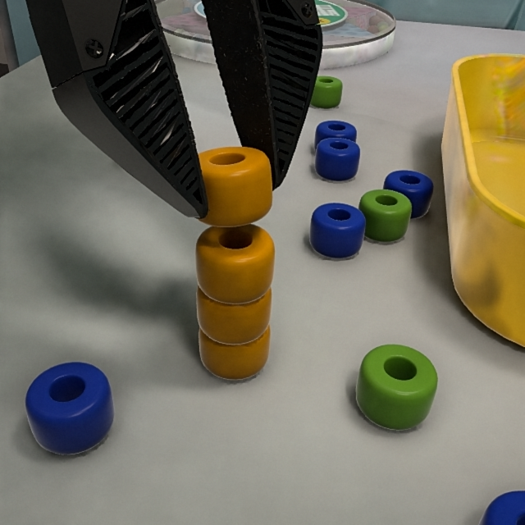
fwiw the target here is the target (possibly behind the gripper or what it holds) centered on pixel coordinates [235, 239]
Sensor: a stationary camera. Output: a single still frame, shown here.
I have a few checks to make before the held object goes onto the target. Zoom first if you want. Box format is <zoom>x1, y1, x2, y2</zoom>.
<zoom>140, 120, 320, 300</zoom>
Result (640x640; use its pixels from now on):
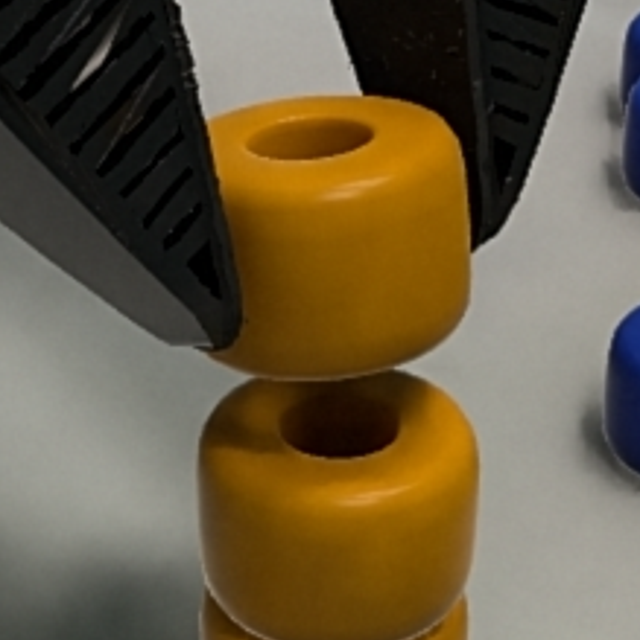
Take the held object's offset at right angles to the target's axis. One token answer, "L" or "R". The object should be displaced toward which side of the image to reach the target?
R
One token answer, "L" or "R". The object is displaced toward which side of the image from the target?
L
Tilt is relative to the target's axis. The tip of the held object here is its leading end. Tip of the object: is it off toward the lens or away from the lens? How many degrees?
Toward the lens, 6°
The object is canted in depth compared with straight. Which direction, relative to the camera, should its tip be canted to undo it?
Away from the camera
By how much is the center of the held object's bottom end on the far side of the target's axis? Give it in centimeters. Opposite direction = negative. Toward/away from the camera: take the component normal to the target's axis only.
0.20
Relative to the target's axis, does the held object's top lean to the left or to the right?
left
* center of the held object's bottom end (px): (328,326)
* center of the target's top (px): (338,423)
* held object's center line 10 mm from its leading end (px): (318,229)
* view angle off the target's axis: 57°
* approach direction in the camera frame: [-0.04, 0.82, 0.58]
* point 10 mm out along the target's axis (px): (339,335)
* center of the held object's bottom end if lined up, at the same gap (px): (339,337)
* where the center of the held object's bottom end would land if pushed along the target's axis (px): (327,412)
